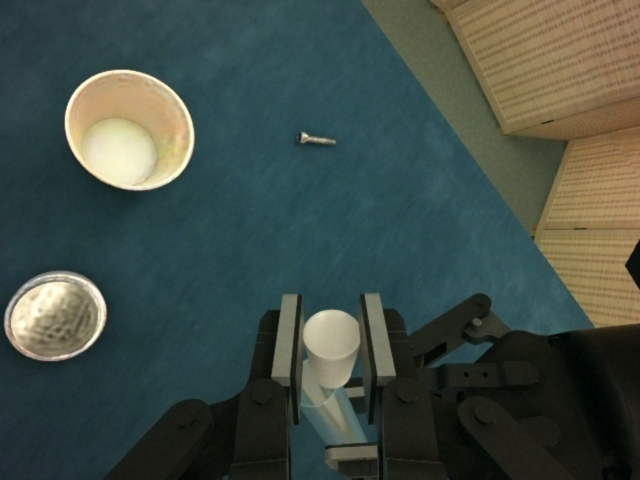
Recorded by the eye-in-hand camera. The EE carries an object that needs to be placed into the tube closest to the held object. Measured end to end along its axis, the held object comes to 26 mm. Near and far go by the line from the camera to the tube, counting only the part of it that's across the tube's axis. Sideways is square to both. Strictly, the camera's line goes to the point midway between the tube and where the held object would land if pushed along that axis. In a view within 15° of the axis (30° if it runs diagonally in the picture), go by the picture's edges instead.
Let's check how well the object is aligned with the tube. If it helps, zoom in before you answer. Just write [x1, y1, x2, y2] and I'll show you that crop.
[240, 280, 400, 440]
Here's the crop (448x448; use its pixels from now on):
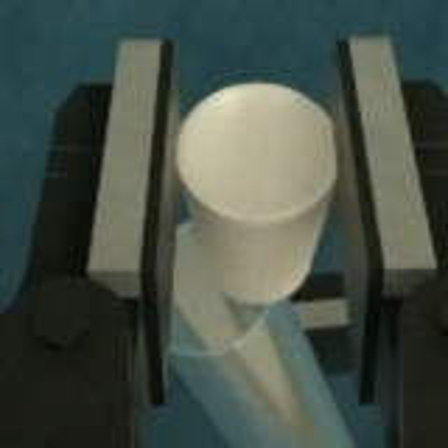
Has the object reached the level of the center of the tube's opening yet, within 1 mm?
No
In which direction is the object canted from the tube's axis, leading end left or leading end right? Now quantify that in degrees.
13° left
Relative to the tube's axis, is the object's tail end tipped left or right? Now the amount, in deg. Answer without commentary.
13° right
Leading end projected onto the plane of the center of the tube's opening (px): [267, 279]
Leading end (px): [256, 255]
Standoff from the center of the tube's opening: 8.5 mm
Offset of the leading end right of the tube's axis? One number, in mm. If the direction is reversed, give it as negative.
8.4
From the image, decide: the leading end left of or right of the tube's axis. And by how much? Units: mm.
8.4 mm right
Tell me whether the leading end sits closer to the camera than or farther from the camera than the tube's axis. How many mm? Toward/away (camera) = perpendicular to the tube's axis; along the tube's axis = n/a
4.3 mm closer
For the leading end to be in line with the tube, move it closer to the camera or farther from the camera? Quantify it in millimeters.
4.3 mm farther
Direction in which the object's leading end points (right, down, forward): [0.01, 0.73, 0.68]
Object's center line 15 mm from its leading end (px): [257, 196]
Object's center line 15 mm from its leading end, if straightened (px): [235, 209]
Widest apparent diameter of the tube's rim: 130 px
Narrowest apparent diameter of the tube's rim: 117 px
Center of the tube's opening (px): [204, 282]
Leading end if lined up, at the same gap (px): [191, 259]
